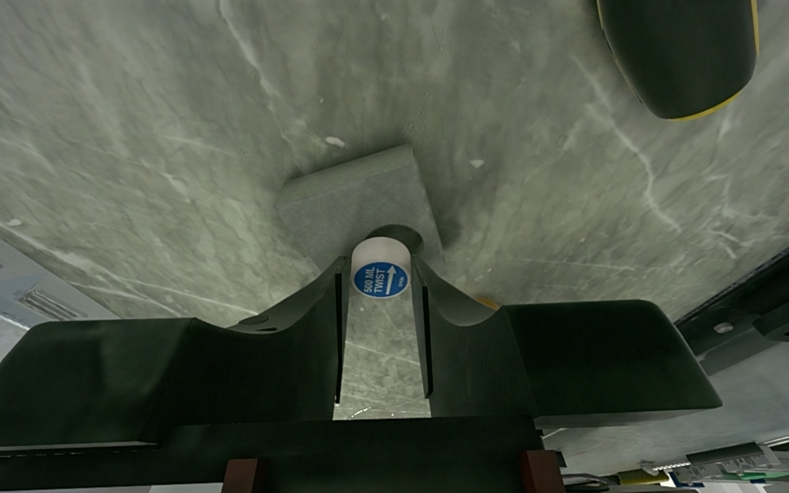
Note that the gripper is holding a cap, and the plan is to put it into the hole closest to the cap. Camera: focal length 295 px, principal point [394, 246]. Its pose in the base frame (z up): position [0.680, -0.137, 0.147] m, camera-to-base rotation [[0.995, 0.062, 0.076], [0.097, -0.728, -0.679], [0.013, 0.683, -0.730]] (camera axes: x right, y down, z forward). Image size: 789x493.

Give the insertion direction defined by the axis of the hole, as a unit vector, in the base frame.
[0.00, 0.00, -1.00]
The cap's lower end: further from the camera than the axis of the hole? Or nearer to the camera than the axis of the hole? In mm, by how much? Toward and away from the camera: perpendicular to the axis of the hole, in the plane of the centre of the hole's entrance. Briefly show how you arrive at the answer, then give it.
Leading end at [381, 258], hole at [393, 248]
Gap along the axis ≈ 2.6 mm
Pushed straight in, it lands at [381, 255]
Its miss has a component of 7.2 px further from the camera
Scale that way ≈ 1.39 px/mm
Offset = 7.2 / 1.39 = 5.2 mm
Final answer: further, 5.2 mm
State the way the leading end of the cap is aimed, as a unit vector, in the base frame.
[-0.01, -0.01, -1.00]
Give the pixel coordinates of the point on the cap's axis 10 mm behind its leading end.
[381, 273]
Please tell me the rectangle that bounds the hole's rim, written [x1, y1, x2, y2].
[363, 224, 424, 268]
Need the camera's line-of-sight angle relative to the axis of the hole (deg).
43°
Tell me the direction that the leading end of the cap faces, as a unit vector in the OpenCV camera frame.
[-0.02, -0.68, 0.74]
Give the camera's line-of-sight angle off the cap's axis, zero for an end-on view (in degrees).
45°
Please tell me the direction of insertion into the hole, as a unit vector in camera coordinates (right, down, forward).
[-0.01, -0.68, 0.73]
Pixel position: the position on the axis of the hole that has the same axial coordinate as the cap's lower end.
[393, 251]
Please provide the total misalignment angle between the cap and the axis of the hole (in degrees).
1°
